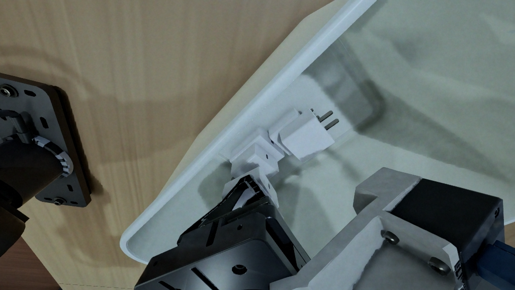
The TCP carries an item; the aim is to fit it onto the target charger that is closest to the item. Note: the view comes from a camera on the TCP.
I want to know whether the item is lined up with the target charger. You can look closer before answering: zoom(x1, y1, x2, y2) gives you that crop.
zoom(180, 120, 290, 230)
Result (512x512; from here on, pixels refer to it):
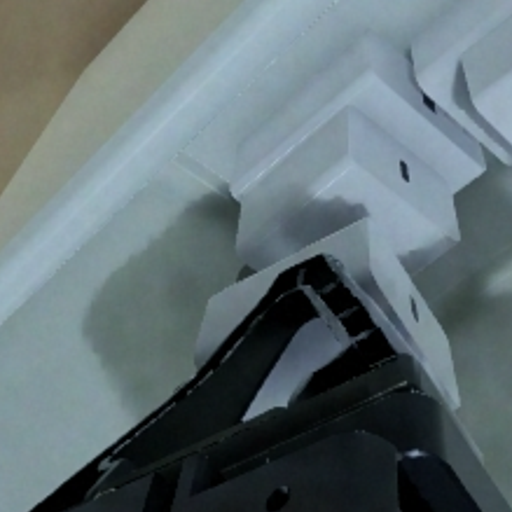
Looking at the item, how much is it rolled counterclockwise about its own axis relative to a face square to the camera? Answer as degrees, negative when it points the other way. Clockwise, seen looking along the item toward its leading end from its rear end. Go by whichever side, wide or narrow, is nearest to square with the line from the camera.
+32
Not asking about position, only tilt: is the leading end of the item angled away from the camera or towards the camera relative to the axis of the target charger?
away
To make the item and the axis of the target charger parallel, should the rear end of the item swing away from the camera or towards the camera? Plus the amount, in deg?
13° away
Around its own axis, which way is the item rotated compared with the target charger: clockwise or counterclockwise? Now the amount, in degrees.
16° clockwise
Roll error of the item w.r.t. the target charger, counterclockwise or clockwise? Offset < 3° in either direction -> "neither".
clockwise
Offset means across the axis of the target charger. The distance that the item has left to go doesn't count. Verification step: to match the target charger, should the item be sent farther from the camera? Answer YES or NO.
NO
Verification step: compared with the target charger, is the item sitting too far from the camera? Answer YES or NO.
YES
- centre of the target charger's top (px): (347, 252)
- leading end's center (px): (330, 315)
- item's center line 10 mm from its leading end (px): (329, 341)
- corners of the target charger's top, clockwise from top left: (234, 259), (351, 161), (460, 244), (343, 330)
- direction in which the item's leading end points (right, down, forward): [-0.02, -0.35, 0.94]
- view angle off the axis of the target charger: 43°
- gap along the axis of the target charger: 19.9 mm
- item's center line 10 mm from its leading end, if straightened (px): (330, 349)
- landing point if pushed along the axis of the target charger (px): (331, 256)
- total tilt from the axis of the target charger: 13°
